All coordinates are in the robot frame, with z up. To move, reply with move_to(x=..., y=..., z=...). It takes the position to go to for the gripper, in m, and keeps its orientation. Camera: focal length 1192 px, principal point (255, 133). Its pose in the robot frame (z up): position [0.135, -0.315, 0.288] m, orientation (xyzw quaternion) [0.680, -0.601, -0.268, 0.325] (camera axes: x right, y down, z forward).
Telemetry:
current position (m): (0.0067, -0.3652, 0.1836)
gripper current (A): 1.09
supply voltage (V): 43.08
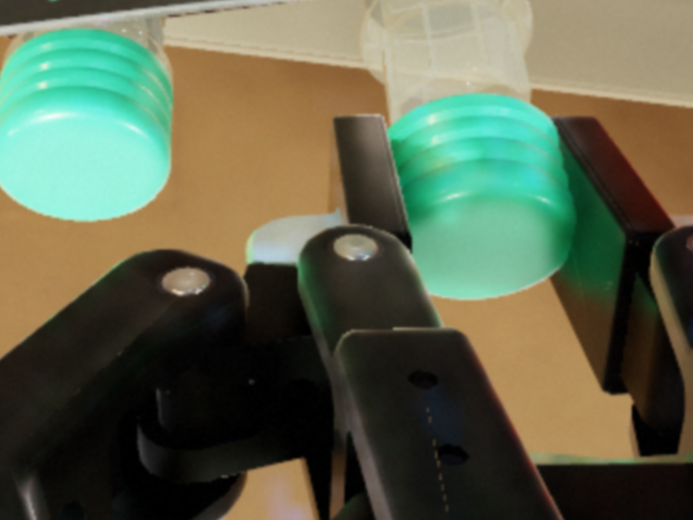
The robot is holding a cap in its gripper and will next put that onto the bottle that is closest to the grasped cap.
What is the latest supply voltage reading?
43.08 V

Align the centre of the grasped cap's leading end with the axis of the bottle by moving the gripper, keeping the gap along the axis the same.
move_to(x=0.0099, y=-0.3641, z=0.1836)

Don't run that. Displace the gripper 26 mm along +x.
move_to(x=0.0327, y=-0.3652, z=0.1836)
